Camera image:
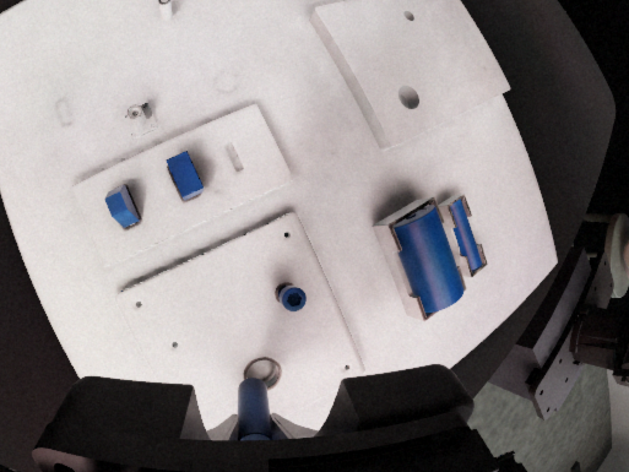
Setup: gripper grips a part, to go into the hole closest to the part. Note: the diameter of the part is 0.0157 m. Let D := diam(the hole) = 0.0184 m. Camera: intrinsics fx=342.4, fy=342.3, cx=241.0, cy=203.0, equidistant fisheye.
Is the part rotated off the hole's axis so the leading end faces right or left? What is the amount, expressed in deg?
right, 8 degrees
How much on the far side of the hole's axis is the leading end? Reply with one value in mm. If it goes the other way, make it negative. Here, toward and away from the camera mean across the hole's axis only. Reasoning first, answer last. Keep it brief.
Leading end at [252, 389], hole at [263, 374]
Gap along the axis ≈ 9.8 mm
Pushed straight in, it lands at [250, 382]
Its miss has a component of 2.5 px away from the camera
Scale that way ≈ 1.53 px/mm
Offset = 2.5 / 1.53 = 1.6 mm
=> 1.6
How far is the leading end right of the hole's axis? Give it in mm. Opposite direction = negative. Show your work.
Leading end at [252, 389], hole at [263, 374]
Gap along the axis ≈ 9.8 mm
Pushed straight in, it lands at [250, 382]
Its miss has a component of 14.9 px left
Scale that way ≈ 1.76 px/mm
Offset = 14.9 / 1.76 = 8.5 mm
=> -8.5
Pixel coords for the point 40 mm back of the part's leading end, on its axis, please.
[254, 433]
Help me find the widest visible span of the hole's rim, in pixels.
33 px
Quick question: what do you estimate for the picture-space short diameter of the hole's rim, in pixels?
28 px
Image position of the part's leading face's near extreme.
[247, 378]
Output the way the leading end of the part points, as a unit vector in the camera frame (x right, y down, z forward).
[0.01, -0.01, 1.00]
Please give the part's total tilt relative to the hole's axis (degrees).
9 degrees
